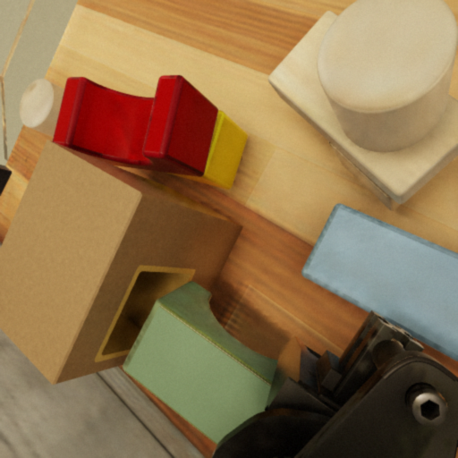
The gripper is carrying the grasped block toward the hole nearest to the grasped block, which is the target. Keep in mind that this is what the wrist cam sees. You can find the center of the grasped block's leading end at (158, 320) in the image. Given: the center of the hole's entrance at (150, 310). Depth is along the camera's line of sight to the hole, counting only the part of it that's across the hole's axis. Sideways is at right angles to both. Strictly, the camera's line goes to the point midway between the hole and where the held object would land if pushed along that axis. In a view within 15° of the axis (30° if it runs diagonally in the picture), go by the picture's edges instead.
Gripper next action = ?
Swing the grasped block's back end 14° toward the viewer, pivoting on its leading end. Twist it 8° clockwise, as seen from its back end. Then slide it straight in.

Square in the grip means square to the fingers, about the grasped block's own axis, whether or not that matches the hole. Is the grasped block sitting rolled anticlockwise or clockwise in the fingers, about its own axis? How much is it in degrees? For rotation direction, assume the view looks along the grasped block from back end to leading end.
anticlockwise, 8°

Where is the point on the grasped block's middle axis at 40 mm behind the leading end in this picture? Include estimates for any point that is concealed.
(248, 386)

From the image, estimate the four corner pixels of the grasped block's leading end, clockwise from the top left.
(154, 299), (191, 278), (160, 336), (119, 368)

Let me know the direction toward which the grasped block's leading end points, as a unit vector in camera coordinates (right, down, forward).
[-0.82, -0.52, 0.23]

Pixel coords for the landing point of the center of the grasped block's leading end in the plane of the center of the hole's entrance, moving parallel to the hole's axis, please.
(148, 313)

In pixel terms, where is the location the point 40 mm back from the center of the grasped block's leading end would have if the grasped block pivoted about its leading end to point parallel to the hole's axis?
(244, 387)
